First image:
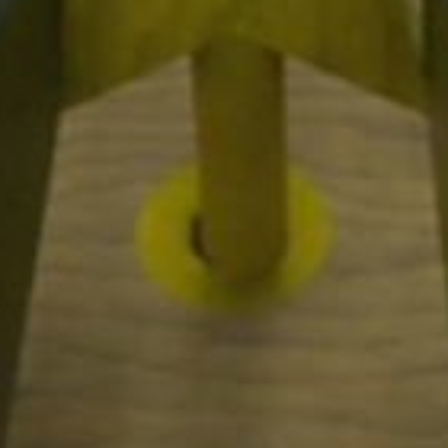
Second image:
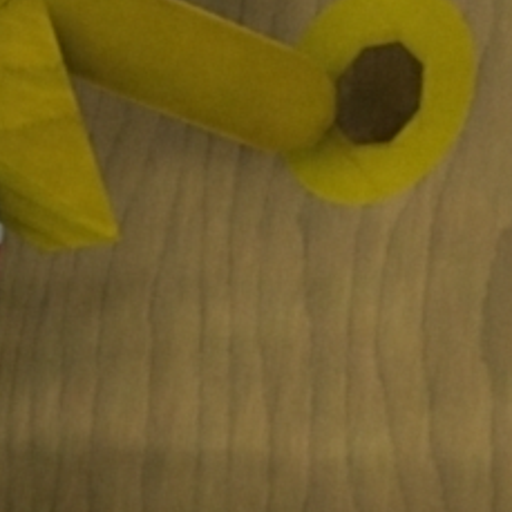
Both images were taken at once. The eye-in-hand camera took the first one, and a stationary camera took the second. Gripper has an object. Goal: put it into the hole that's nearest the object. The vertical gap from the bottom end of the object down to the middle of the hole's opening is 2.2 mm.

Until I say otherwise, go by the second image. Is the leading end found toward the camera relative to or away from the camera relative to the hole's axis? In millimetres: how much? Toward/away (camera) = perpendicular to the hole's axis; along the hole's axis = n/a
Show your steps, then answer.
The second image: leading end at (307, 111), hole at (370, 90)
The first image: leading end at (247, 254), hole at (233, 227)
Let g be the gap along the axis, d the offset away from the second image's camera, and s the offset downward in the second image
s ≈ 4.7 mm
In the second image it looks 4.6 mm out along the axis: 0.65 g + 0.76 d - 0.02 s = 4.6
In the first image it looks -3.0 mm out along the axis: 0.68 g - 0.62 d - 0.4 s = -3.0
Solving: g = 2.2 mm, d = 4.3 mm
Answer: Away, 4.3 mm

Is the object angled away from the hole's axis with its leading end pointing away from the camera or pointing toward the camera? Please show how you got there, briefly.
If it were straight, the object would be seen about 42° from end-on
It's seen about 46° from end-on
Its tail end leans 46 - 42 = 4° away from the camera, so its leading end points toward the camera
Answer: Toward
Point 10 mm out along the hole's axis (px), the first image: (230, 166)
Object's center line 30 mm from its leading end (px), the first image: (238, 70)
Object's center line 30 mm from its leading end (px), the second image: (88, 23)
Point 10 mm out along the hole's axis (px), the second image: (309, 60)
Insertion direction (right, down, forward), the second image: [0.76, 0.29, 0.58]
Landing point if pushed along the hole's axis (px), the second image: (321, 117)
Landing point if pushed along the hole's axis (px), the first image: (248, 267)
